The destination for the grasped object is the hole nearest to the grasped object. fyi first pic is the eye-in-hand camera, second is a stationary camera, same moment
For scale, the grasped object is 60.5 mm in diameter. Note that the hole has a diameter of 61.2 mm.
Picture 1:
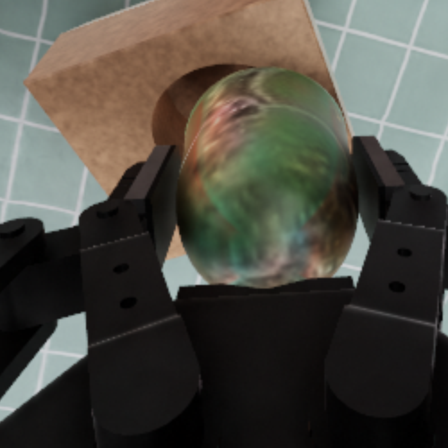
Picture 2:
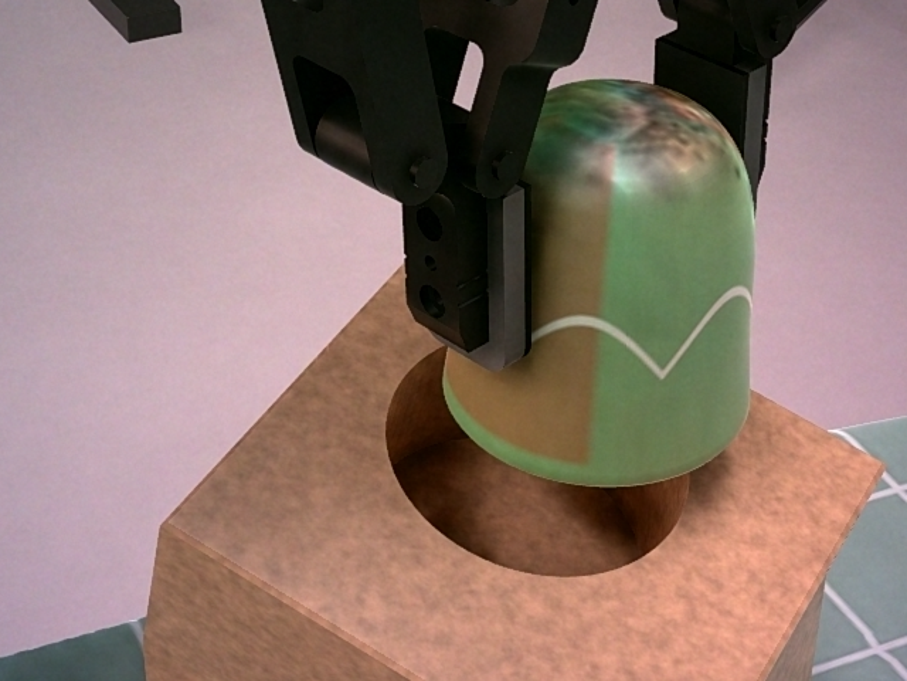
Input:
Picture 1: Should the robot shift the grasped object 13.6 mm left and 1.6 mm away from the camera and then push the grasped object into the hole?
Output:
Not yet. Tilt the grasped object's rear end 14.6 deg away from the camera, pivoting on its leading end. Then make that move, and slide it straight in.
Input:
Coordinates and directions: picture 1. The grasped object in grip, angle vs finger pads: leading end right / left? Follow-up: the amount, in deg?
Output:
0.2 deg left
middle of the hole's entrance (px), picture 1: (231, 131)
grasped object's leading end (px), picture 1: (266, 142)
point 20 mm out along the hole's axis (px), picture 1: (228, 166)
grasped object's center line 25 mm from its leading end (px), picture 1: (267, 176)
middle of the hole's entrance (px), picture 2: (538, 448)
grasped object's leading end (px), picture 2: (595, 388)
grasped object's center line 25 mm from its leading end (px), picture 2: (603, 285)
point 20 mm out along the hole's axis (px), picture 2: (562, 382)
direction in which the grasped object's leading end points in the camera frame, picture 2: [-0.02, 0.80, 0.60]
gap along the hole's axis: 9.0 mm
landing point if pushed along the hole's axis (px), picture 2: (584, 417)
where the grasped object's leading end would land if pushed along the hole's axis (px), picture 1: (266, 127)
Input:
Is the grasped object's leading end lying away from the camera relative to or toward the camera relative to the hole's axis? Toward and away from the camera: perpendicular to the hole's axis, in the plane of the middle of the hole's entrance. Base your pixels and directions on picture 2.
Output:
away
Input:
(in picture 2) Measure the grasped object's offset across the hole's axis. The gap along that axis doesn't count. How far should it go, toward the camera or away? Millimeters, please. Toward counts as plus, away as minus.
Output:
+12.0 mm
